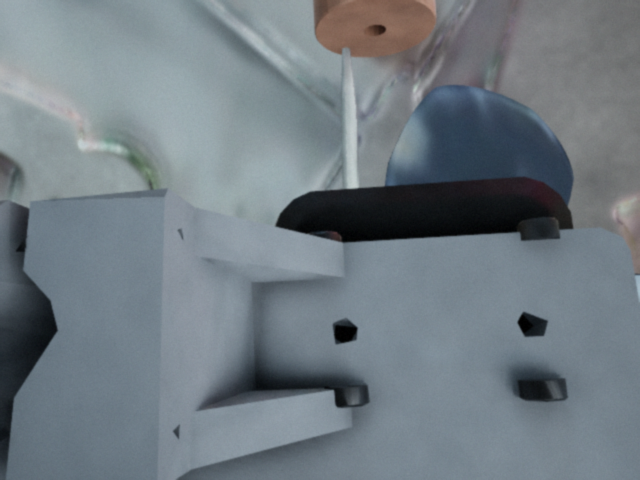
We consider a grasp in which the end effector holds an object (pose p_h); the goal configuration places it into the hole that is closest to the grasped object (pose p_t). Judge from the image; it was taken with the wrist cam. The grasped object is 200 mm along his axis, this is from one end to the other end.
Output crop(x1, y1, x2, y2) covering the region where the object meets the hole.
crop(290, 0, 440, 150)
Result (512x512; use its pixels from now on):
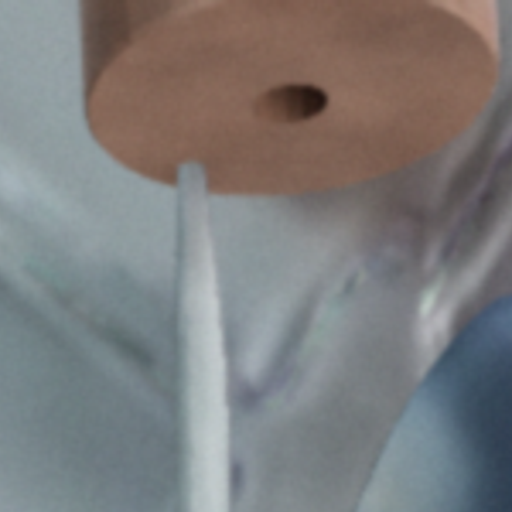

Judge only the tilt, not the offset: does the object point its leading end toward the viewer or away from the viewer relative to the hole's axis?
toward

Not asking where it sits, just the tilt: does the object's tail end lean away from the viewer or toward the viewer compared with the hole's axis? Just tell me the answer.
away

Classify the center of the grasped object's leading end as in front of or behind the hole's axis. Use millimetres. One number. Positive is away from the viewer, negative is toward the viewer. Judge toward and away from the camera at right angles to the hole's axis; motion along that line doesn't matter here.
5

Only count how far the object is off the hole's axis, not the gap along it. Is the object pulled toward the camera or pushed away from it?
pushed

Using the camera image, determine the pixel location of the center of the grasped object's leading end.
[191, 167]

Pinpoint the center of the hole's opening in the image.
[289, 104]

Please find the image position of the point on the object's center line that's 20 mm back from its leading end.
[198, 360]

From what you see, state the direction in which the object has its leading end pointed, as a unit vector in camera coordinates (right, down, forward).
[-0.03, -1.00, 0.02]

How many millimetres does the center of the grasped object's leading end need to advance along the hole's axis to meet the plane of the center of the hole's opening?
3 mm

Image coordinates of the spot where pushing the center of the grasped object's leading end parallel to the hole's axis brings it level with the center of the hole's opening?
[190, 138]
